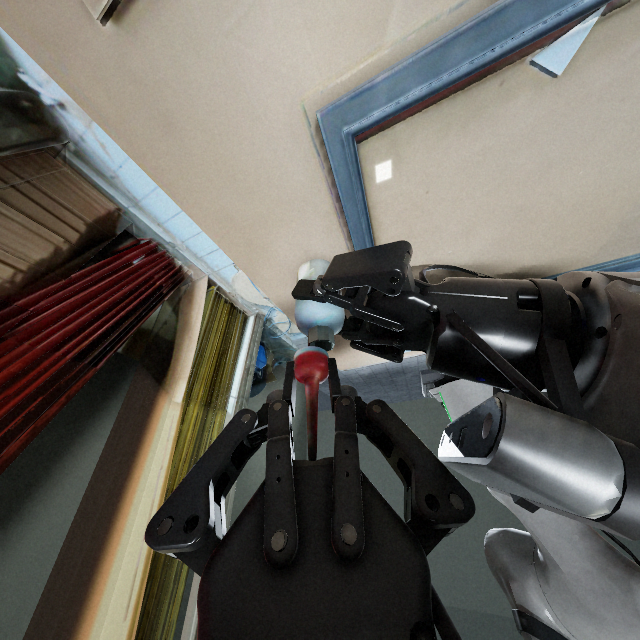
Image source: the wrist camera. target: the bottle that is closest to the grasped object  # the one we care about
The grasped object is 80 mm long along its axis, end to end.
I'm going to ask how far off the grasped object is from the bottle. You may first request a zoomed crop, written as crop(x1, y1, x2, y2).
crop(230, 300, 390, 460)
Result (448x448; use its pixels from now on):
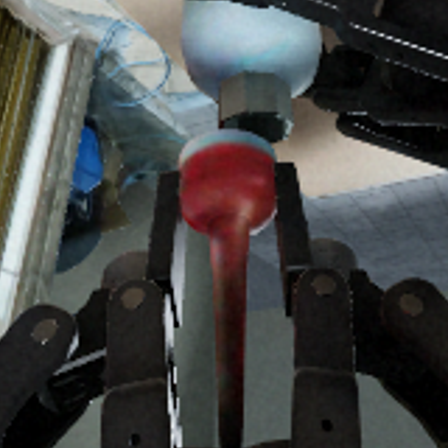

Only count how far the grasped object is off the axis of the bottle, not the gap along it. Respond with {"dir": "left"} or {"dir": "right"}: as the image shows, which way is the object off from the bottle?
{"dir": "left"}

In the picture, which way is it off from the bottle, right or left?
left

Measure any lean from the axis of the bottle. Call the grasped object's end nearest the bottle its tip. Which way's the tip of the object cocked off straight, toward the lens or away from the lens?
Away

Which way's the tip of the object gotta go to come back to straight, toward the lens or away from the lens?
Toward

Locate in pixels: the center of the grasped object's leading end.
(228, 161)

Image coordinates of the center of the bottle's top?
(254, 130)

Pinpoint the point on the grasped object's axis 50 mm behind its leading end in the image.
(231, 322)

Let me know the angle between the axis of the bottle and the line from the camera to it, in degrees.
61°

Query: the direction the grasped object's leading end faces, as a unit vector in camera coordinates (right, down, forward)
[-0.05, -0.64, 0.77]

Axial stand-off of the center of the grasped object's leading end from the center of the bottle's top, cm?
1.08 cm

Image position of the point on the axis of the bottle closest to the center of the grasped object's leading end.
(256, 160)

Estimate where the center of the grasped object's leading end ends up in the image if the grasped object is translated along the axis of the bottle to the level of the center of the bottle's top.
(227, 131)

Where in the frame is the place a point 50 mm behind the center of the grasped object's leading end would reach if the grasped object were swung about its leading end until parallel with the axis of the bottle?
(229, 336)
